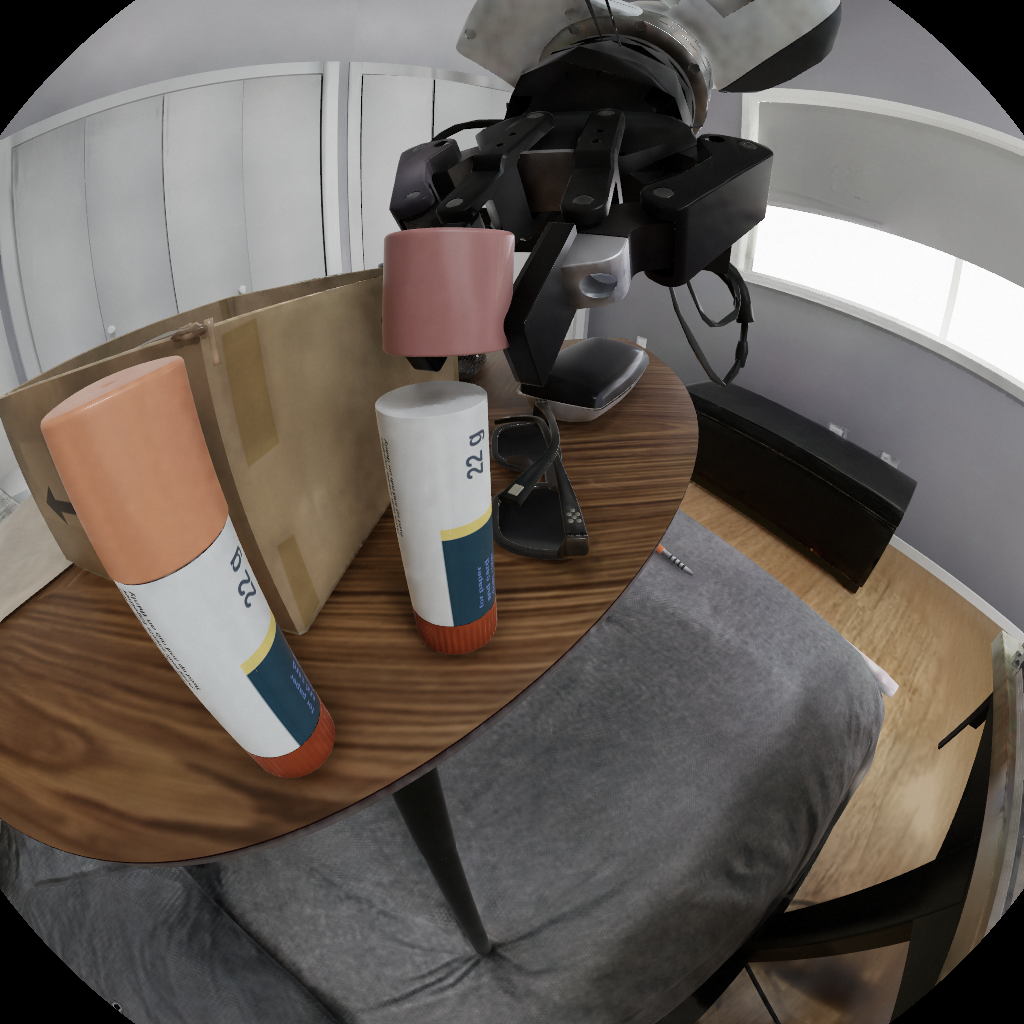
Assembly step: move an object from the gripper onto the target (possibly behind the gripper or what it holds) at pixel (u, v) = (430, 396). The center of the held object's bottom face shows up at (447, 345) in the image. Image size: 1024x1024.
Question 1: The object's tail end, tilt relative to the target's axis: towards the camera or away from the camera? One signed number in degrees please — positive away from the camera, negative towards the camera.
3
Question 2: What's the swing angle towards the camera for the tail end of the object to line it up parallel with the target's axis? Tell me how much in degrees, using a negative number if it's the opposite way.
3
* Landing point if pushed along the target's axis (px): (451, 402)
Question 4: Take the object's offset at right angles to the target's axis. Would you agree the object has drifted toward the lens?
Yes
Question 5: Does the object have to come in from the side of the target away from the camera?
No
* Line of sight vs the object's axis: 81 deg
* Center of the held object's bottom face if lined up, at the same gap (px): (426, 342)
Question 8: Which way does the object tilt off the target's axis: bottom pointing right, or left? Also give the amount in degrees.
Left, 2 deg
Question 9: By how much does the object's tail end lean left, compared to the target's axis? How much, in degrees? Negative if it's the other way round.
-2
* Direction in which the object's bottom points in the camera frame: [-0.01, 0.86, 0.51]
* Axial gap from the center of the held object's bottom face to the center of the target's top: 13.3 mm
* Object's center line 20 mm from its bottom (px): (445, 254)
